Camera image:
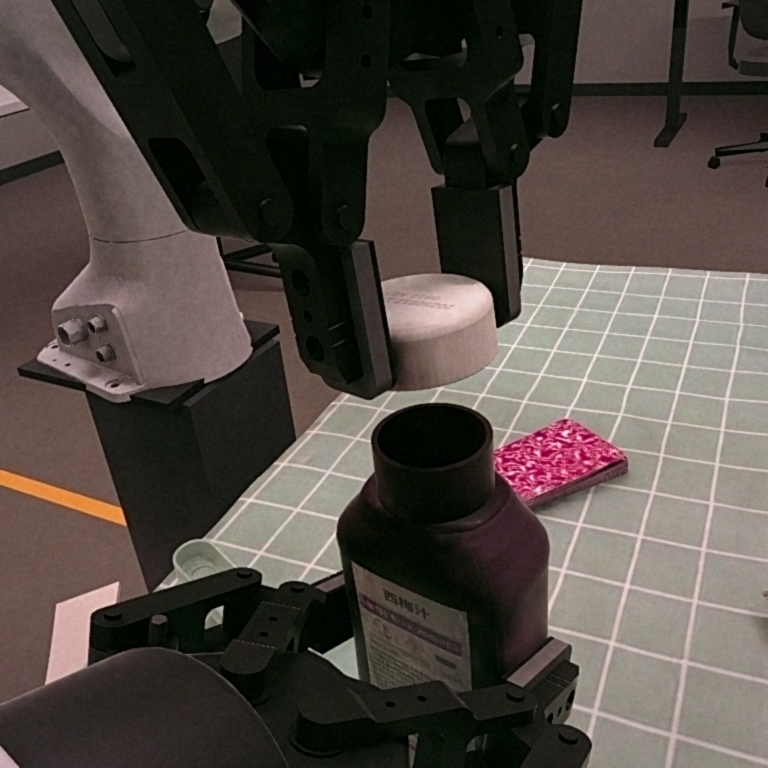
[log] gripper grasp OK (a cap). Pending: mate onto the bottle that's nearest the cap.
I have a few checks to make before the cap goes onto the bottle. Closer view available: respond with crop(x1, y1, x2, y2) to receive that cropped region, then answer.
crop(250, 260, 540, 550)
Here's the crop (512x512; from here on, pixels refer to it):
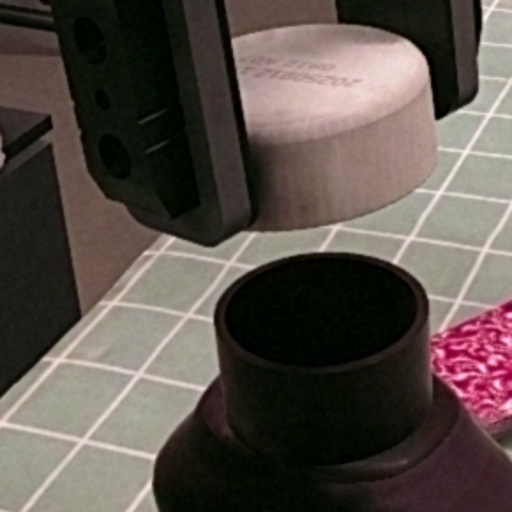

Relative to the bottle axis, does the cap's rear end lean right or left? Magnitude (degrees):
left, 3.7 degrees

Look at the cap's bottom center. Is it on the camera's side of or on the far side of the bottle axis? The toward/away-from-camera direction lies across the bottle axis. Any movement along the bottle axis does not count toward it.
camera's side

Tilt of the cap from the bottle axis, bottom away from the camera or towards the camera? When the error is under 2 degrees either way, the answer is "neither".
towards

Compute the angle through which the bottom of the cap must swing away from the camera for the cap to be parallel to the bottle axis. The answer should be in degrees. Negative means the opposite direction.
3.3

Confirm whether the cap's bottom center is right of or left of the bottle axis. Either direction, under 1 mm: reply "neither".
left

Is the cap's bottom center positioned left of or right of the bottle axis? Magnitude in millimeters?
left, 1.5 mm
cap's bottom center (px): [300, 169]
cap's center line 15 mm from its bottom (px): [286, 76]
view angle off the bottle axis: 56.8 degrees
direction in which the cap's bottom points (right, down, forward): [0.15, 0.89, 0.43]
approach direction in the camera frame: [0.09, 0.87, 0.49]
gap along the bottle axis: 25.8 mm
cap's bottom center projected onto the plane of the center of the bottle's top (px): [311, 312]
